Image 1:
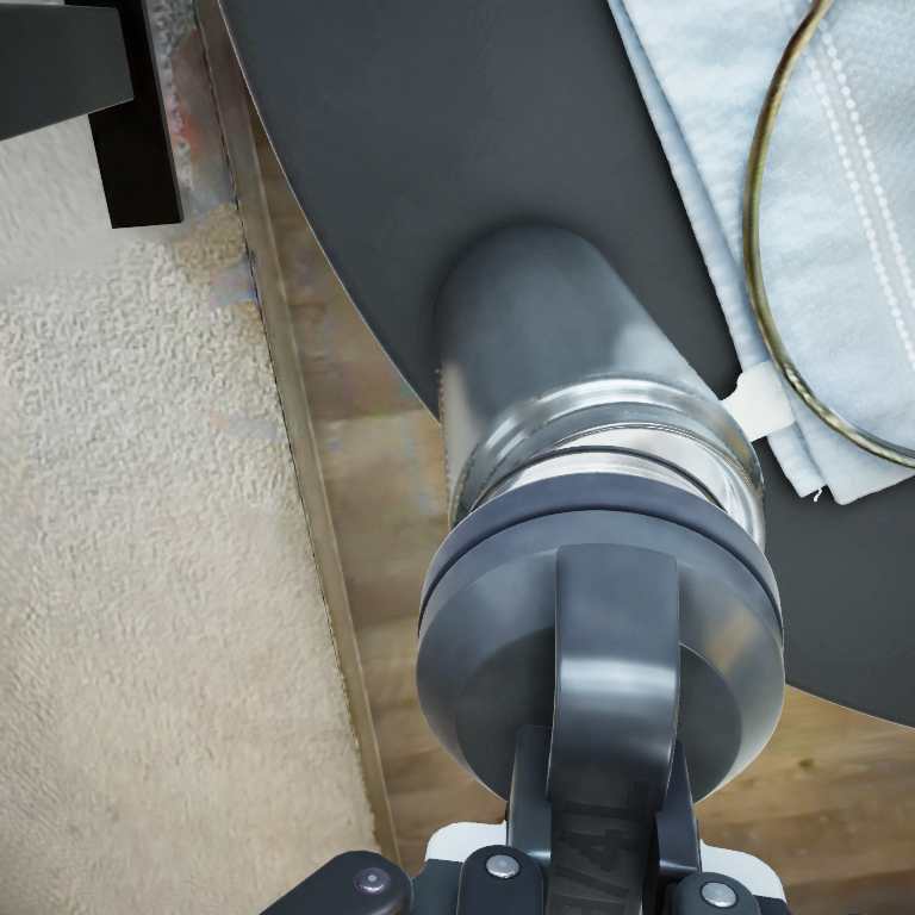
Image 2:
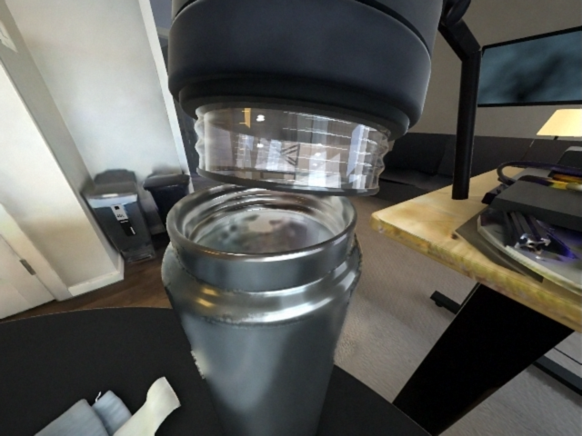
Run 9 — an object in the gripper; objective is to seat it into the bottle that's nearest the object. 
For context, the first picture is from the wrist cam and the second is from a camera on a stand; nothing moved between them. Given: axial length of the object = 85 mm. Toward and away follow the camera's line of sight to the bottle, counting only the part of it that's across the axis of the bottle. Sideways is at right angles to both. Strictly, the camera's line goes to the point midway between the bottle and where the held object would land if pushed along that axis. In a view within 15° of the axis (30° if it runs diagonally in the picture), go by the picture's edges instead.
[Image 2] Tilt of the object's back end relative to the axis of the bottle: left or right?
right
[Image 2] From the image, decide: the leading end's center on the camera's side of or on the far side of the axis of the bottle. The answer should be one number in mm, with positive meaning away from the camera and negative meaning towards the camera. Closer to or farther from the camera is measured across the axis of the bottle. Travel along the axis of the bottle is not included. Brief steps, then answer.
Image 2: leading end at [289, 180], bottle at [267, 201]
Image 1: leading end at [596, 562], bottle at [621, 556]
Let g be the gap along the axis, d the offset away from image 2's camera, and s the offset to the right in image 2
s ≈ 9.2 mm
In image 2 it looks 8.5 mm out along the axis: 0.92 g + 0.38 d - 0.02 s = 8.5
In image 1 it looks -6.1 mm across the axis (right is positive): -0.77 d - 0.64 s = -6.1
Solving: g = 9.3 mm, d = 0.3 mm
Final answer: 0.3
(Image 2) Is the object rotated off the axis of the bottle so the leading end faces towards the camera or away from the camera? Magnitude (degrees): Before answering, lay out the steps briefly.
If it were straight, the object would be seen about 74° from end-on
It's seen about 85° from end-on
Its back end leans 85 - 74 = 11° away from the camera, so its leading end points towards the camera
Final answer: towards, 11 degrees
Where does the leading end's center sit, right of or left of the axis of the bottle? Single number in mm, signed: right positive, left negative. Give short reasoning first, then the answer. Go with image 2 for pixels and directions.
Leading end at [289, 180], bottle at [267, 201]
Gap along the axis ≈ 9.3 mm
Pushed straight in, it lands at [288, 201]
Its miss has a component of 21.3 px right
Scale that way ≈ 2.32 px/mm
Offset = 21.3 / 2.32 = 9.2 mm
Final answer: 9.2
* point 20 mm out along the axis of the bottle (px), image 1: [638, 598]
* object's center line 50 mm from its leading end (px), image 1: [596, 710]
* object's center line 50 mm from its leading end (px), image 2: [306, 27]
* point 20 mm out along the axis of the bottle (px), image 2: [266, 152]
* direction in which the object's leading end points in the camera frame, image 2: [-0.11, 0.95, 0.29]
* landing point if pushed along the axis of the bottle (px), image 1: [589, 543]
